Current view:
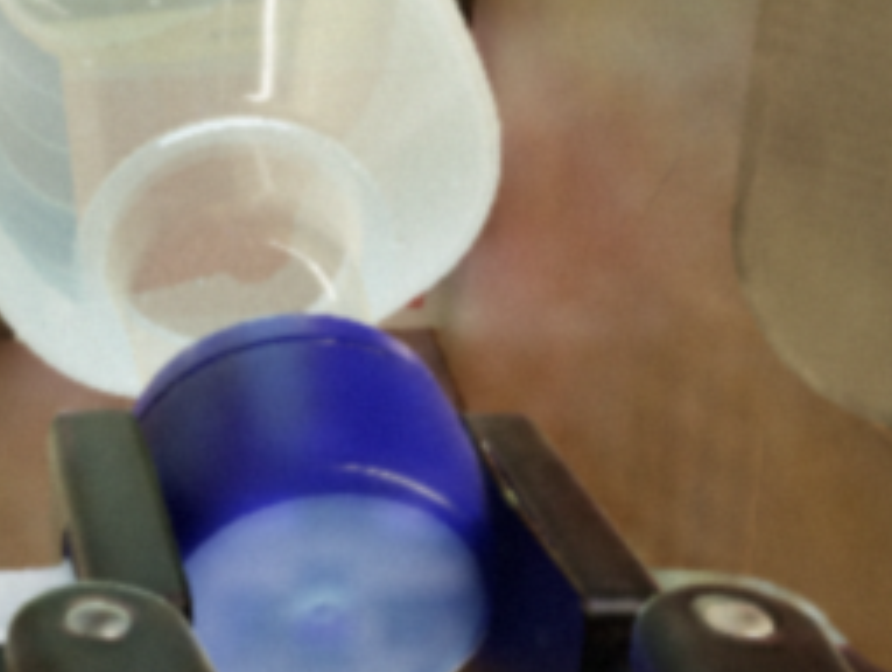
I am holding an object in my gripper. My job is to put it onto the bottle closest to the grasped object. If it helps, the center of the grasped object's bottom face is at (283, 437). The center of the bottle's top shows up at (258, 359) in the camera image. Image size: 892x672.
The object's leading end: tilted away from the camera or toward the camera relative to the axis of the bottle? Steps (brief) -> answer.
If it were straight, the object would be seen about 35° from end-on
It's seen about 41° from end-on
Its tail end leans 41 - 35 = 6° away from the camera, so its leading end points toward the camera
Final answer: toward
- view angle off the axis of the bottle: 33°
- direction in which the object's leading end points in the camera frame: [-0.01, -0.58, 0.82]
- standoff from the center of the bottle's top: 13.4 mm
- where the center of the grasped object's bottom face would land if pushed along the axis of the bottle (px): (263, 357)
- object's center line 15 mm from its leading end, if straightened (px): (309, 540)
